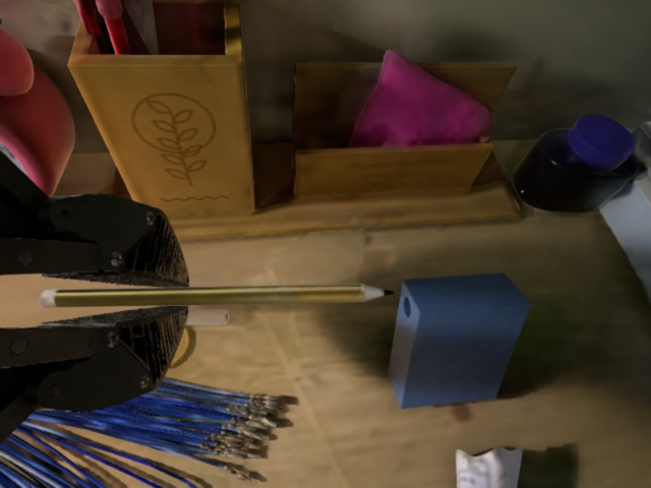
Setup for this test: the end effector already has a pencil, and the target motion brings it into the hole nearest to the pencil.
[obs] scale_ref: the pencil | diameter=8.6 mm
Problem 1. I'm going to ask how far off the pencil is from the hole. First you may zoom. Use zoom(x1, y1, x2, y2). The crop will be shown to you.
zoom(320, 210, 430, 320)
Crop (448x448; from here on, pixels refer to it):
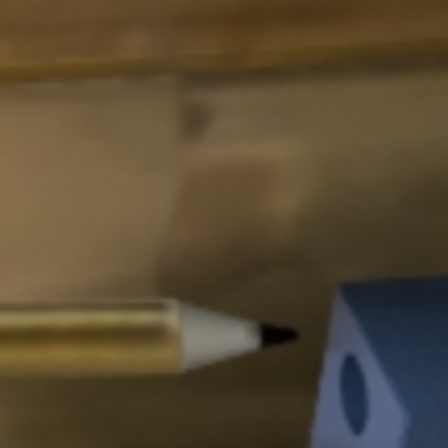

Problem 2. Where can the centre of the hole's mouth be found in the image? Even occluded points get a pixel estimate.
[353, 394]

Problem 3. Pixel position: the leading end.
[299, 335]

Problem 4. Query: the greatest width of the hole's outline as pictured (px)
82

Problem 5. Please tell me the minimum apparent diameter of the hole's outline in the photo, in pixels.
27

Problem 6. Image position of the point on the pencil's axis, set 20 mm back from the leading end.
[129, 337]

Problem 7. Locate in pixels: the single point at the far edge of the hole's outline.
[340, 394]

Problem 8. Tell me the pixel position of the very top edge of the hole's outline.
[349, 353]

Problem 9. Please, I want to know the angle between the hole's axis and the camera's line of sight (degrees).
71

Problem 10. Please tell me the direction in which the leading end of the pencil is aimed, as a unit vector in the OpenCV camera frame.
[1.00, -0.01, 0.03]

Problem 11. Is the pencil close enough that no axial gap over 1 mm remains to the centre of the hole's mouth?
No

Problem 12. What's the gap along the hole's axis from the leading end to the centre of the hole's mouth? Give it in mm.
5.0 mm

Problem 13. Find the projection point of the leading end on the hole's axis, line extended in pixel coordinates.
[311, 397]

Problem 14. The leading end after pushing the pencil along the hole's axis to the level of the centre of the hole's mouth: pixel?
[341, 332]

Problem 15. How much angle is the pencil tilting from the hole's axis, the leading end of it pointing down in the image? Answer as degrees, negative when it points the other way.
3

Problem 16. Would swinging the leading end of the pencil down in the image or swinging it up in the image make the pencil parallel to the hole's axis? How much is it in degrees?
3° up

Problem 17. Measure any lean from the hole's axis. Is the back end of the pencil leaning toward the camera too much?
No

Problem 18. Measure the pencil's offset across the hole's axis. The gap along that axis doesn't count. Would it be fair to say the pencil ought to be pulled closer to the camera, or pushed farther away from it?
pulled

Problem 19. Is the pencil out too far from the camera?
Yes

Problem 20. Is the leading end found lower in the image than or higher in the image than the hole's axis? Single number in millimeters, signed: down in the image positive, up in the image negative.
-7.3
